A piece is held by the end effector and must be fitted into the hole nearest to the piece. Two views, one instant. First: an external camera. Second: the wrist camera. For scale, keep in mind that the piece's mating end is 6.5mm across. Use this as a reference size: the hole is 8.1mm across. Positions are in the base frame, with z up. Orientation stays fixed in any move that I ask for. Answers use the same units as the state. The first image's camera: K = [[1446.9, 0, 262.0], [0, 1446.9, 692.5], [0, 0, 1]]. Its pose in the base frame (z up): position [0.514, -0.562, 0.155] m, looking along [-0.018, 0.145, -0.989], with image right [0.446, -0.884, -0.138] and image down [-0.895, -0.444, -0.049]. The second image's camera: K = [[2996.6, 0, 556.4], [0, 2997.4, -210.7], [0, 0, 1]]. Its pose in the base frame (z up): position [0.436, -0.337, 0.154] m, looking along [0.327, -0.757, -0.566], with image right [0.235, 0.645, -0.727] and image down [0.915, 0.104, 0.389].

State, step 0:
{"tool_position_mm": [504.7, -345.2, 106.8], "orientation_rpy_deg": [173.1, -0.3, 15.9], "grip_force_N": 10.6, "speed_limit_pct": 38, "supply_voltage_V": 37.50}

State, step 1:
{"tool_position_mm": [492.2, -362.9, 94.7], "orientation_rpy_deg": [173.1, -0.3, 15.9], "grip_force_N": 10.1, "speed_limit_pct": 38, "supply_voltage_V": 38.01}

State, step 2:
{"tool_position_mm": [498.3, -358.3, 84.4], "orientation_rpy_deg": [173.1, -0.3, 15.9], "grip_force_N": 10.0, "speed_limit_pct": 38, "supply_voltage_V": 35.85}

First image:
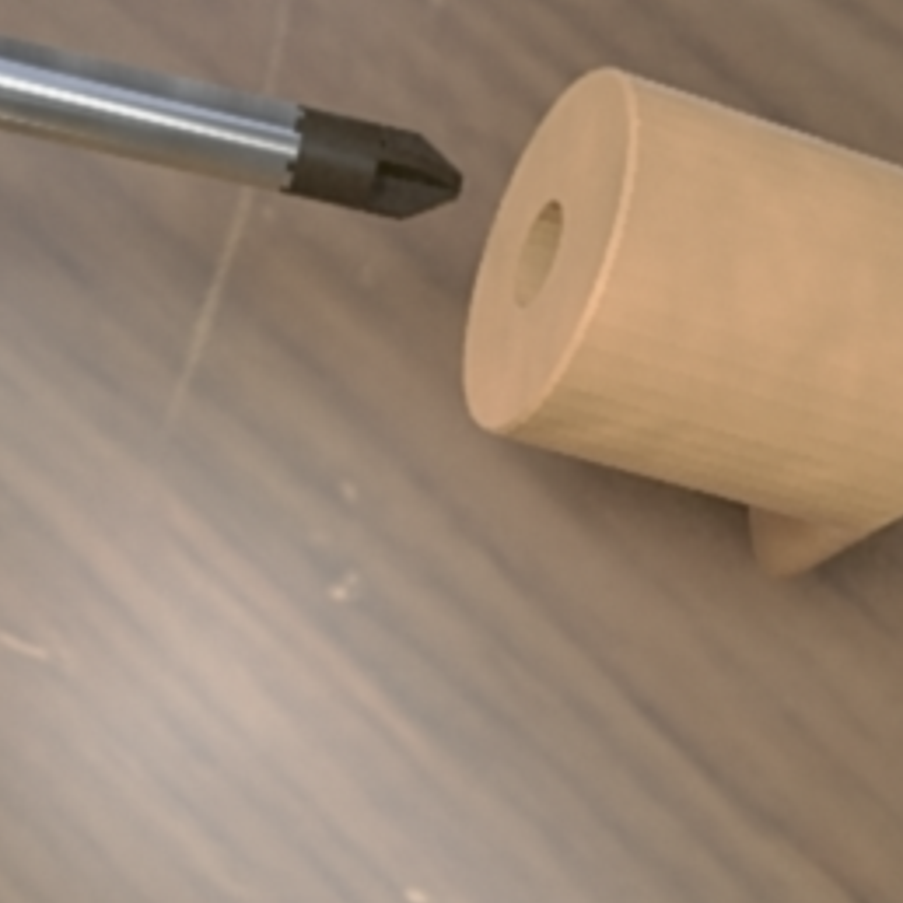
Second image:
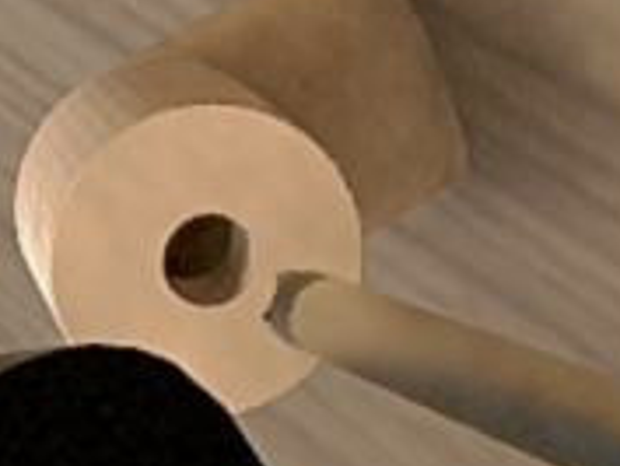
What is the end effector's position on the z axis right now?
84.4
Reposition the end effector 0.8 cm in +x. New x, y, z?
[506.3, -358.3, 84.4]
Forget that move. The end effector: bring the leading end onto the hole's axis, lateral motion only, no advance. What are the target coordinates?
[494.1, -360.9, 88.2]
